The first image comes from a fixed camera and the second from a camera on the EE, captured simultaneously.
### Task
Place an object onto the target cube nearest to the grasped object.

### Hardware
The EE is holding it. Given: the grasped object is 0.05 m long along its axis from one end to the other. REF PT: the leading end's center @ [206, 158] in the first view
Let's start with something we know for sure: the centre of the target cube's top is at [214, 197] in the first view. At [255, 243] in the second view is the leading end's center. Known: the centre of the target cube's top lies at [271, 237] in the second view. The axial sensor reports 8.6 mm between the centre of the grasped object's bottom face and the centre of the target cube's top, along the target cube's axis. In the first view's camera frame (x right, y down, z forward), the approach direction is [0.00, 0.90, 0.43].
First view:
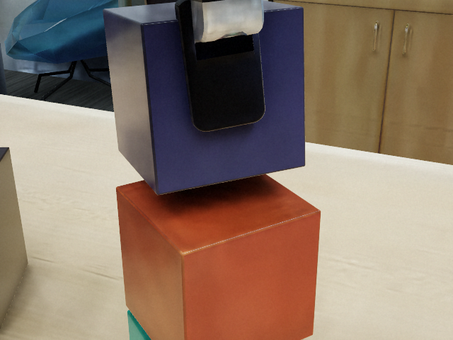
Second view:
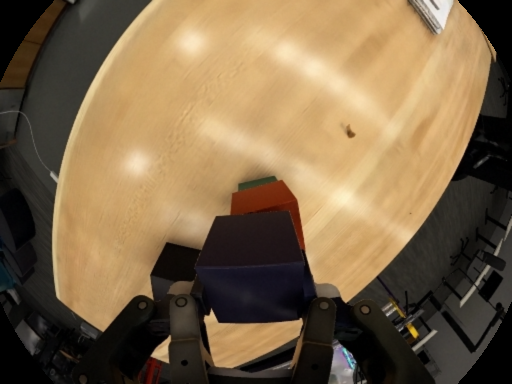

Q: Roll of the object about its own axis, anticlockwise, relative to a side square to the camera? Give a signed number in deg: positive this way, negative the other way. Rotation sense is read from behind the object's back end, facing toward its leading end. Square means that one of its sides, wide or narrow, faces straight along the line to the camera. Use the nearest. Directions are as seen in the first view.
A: 19
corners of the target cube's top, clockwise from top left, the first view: [114, 185], [240, 154], [323, 210], [181, 254]
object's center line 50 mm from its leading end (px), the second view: [253, 300]
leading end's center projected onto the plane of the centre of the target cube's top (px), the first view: [207, 181]
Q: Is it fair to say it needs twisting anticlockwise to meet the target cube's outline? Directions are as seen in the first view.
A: Yes
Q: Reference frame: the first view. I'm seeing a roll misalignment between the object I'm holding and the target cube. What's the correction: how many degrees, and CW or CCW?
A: 8° CCW
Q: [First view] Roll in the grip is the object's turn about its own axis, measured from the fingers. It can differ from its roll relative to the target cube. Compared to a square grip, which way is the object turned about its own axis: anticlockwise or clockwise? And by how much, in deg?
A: anticlockwise, 6 degrees
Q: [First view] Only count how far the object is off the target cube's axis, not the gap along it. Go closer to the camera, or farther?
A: Closer.
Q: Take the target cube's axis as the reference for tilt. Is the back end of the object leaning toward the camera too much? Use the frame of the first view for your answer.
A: No
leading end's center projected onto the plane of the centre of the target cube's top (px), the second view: [254, 237]
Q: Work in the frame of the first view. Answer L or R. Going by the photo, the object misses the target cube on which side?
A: L
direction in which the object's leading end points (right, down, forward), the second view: [0.02, -0.36, 0.93]
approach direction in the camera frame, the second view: [-0.09, -0.34, 0.94]
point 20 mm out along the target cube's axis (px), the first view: [214, 141]
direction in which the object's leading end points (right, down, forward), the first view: [0.05, 0.94, 0.34]
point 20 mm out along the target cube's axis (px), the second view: [275, 253]
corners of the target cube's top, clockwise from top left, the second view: [229, 217], [297, 198], [306, 252], [248, 268]
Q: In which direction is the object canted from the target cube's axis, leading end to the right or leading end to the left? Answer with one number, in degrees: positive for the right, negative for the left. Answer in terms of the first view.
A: 3
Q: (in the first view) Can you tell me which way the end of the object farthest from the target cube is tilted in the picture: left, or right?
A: Left
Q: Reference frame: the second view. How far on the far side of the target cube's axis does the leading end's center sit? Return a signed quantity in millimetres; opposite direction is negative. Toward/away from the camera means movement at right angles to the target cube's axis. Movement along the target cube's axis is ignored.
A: -3.1
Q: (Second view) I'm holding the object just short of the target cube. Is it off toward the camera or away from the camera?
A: It's off toward the camera.
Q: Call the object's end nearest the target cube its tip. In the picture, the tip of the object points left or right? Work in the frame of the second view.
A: right
